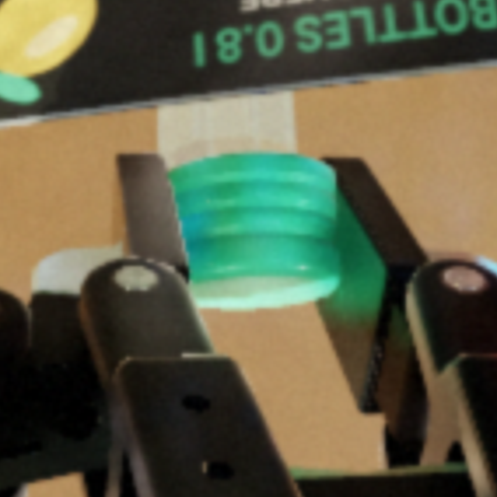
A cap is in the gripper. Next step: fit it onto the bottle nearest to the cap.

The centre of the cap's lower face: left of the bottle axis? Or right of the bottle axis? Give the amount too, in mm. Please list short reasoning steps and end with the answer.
Leading end at (247, 178), bottle at (229, 156)
Gap along the axis ≈ 2.4 mm
Pushed straight on, it lands at (246, 162)
Its miss has a component of 17.4 px right
Scale that way ≈ 6.94 px/mm
Offset = 17.4 / 6.94 = 2.5 mm
Answer: Right, 2.5 mm
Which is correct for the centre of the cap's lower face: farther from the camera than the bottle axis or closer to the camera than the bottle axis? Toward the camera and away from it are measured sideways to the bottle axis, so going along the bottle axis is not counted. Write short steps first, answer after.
Leading end at (247, 178), bottle at (229, 156)
Gap along the axis ≈ 2.4 mm
Pushed straight on, it lands at (246, 162)
Its miss has a component of 6.4 px farther from the camera
Scale that way ≈ 2.15 px/mm
Offset = 6.4 / 2.15 = 3.0 mm
Answer: Farther
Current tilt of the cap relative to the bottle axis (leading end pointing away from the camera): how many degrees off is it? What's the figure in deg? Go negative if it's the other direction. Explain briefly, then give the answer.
If it were straight, the cap would be seen about 73° from end-on
It's seen about 73° from end-on
Its back end leans 73 - 73 = 0°
Answer: 0
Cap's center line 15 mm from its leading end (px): (251, 280)
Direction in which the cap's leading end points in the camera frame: [0.02, -0.95, 0.31]
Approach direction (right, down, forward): [0.02, -0.95, 0.30]
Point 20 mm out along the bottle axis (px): (233, 294)
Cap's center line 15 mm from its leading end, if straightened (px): (251, 280)
